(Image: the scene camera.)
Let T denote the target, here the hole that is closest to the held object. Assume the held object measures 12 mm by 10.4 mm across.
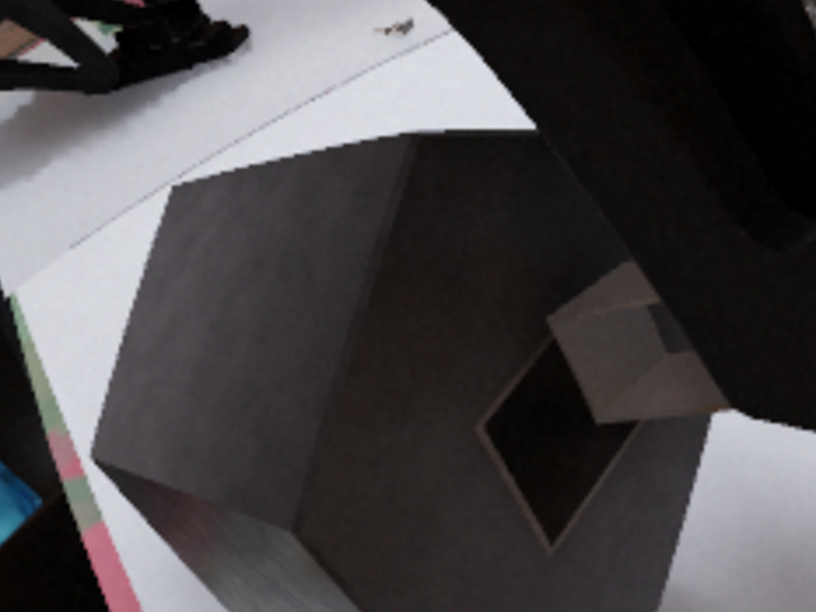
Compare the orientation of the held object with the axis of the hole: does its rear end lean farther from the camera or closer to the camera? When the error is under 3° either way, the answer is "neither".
Closer
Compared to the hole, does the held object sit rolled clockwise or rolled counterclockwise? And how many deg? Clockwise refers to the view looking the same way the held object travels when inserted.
Clockwise, 13°
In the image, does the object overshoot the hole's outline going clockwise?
Yes.
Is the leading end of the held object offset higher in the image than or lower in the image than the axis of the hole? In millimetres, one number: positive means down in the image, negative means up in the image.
-8
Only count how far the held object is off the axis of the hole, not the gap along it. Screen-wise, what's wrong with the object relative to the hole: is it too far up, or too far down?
It's too far up on the screen.
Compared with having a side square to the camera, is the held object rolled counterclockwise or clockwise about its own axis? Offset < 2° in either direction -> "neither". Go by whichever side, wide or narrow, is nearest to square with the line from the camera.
Counterclockwise
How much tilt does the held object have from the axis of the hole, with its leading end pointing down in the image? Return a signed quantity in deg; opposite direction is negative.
12
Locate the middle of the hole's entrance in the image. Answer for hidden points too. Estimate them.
x=570, y=422
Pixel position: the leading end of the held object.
x=609, y=340
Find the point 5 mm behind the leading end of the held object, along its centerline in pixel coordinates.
x=651, y=333
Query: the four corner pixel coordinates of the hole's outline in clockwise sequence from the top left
x=588, y=296, x=640, y=419, x=551, y=546, x=483, y=427
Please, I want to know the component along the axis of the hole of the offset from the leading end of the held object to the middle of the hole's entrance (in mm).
2 mm
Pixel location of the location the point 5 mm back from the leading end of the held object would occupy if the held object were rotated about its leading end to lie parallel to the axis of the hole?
x=656, y=346
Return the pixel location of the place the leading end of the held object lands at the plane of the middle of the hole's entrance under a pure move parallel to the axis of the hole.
x=587, y=338
